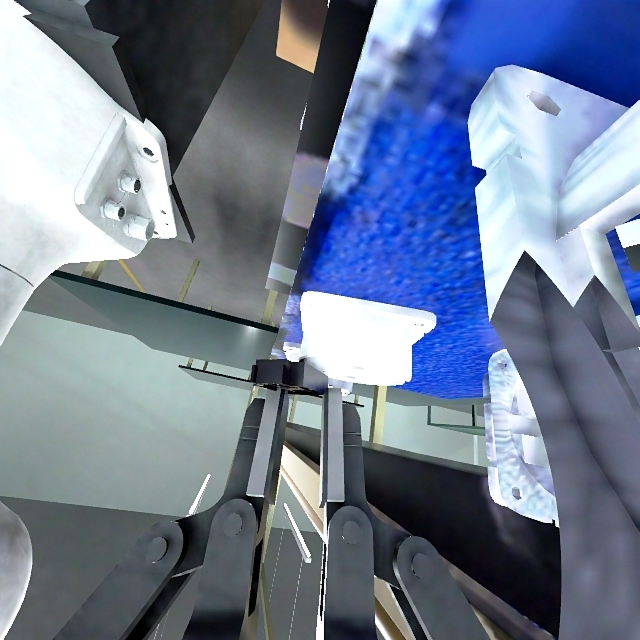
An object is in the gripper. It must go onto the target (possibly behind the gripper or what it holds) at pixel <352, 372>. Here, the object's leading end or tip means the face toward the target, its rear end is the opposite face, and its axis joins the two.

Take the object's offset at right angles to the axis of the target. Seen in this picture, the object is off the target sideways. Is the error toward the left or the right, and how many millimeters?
Toward the left, 21.2 mm

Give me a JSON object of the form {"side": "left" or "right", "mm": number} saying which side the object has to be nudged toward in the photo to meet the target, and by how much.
{"side": "right", "mm": 21.2}

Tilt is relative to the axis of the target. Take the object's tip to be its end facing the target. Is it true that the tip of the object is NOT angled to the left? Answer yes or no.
no

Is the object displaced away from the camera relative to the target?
No

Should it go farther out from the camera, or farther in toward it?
Farther out from the camera, 2.7 mm.
